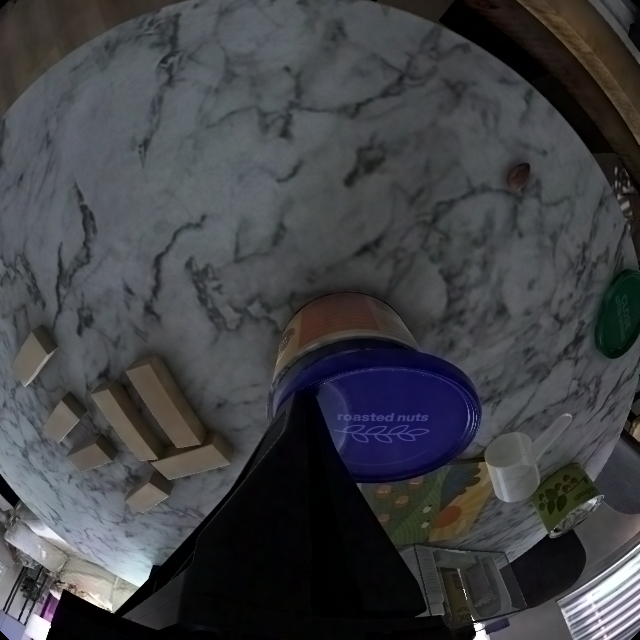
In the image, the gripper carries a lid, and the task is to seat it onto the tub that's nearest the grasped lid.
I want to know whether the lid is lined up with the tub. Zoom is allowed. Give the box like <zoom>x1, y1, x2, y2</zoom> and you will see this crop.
<zoom>240, 280, 590, 630</zoom>
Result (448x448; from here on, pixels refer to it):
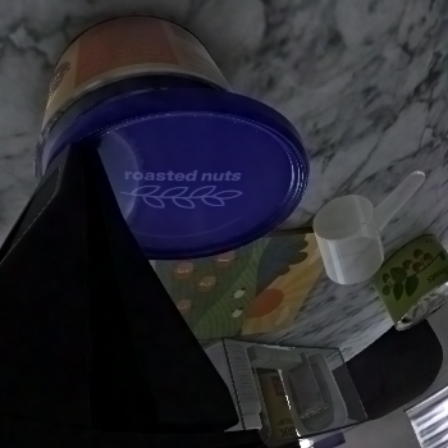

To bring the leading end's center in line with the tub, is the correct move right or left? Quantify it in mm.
left, 8.6 mm

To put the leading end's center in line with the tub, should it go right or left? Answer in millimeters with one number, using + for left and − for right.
8.6

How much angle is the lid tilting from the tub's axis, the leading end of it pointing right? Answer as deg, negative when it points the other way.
8

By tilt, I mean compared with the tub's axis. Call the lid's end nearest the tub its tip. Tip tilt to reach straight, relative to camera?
10° away from the camera.

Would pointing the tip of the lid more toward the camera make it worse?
Yes

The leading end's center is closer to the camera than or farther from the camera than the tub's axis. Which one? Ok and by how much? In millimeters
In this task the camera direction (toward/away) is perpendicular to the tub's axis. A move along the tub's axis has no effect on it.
closer, 3.7 mm
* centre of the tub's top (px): x=149, y=175
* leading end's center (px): x=177, y=187
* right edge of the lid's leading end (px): x=305, y=167
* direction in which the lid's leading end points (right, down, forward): [0.08, -0.56, 0.82]
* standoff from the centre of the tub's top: 13.0 mm
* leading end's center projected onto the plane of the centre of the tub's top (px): x=171, y=163
